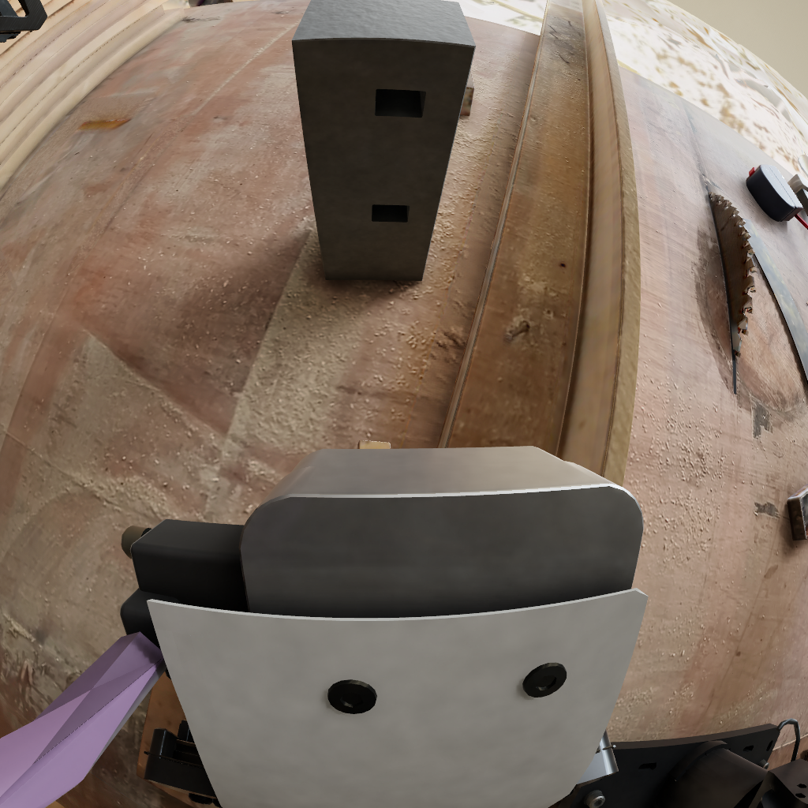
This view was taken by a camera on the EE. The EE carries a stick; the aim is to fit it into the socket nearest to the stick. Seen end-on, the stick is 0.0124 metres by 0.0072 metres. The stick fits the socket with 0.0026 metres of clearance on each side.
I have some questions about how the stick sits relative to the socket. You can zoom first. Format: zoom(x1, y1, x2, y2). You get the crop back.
zoom(210, 150, 600, 540)
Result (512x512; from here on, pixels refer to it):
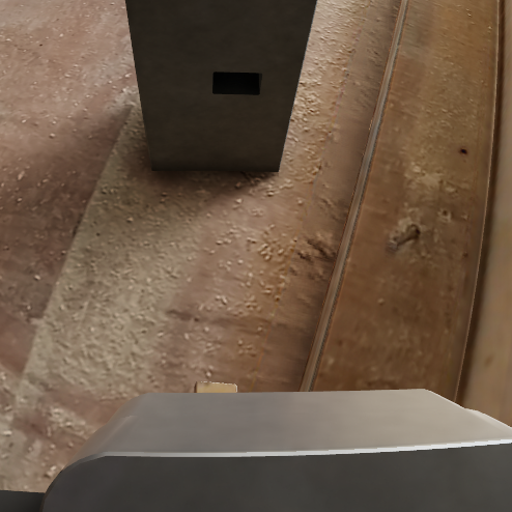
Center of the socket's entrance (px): [236, 83]
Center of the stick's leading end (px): [215, 383]
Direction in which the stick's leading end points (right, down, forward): [-0.02, -0.96, 0.28]

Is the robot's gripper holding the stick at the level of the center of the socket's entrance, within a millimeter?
No
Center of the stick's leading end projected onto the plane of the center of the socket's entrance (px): [217, 102]

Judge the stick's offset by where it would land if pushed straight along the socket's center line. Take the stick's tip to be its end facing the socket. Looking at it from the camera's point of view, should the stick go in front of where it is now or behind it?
front

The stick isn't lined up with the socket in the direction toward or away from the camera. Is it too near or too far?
Too far

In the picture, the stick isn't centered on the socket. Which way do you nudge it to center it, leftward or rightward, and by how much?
Rightward, 7.3 mm

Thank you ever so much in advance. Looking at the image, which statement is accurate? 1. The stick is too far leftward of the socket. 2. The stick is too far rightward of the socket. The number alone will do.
1

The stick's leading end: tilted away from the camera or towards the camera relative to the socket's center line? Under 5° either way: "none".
none
